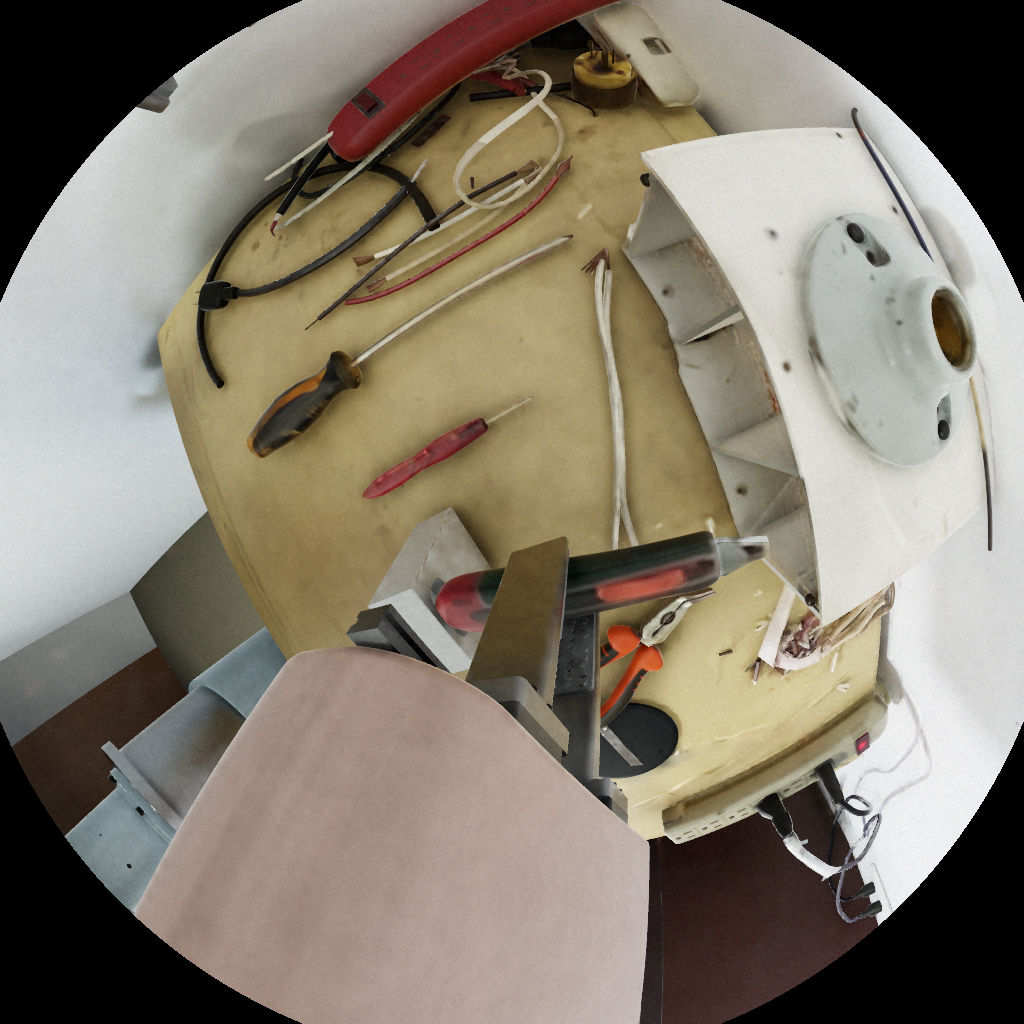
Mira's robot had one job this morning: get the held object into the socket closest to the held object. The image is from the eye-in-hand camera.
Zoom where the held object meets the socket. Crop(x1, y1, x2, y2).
crop(350, 370, 700, 720)
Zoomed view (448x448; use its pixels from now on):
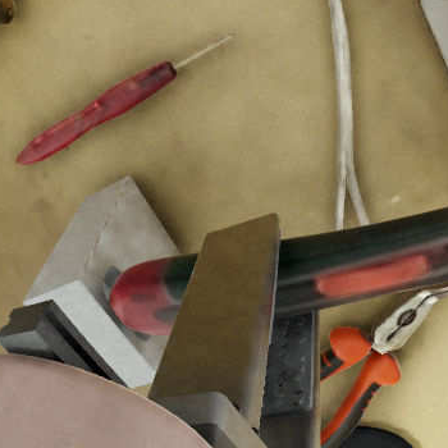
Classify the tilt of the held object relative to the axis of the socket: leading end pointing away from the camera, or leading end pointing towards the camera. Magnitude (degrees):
10° away
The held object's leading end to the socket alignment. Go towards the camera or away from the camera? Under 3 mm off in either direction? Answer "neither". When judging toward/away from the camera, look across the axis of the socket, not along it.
Away
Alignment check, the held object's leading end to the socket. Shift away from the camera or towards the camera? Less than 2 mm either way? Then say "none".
Away
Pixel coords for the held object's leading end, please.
(124, 303)
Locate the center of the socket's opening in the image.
(129, 304)
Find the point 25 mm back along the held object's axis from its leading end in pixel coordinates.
(176, 295)
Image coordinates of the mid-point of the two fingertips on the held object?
(264, 270)
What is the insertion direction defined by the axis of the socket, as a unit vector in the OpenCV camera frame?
[-0.88, 0.40, 0.27]
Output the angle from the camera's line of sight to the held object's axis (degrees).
50
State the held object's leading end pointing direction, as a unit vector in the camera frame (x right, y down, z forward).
[-0.86, 0.25, 0.45]
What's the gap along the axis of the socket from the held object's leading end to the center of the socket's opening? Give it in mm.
2.6 mm
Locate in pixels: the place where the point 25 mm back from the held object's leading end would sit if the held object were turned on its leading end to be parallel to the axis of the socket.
(178, 283)
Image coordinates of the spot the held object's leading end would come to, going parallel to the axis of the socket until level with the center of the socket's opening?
(119, 305)
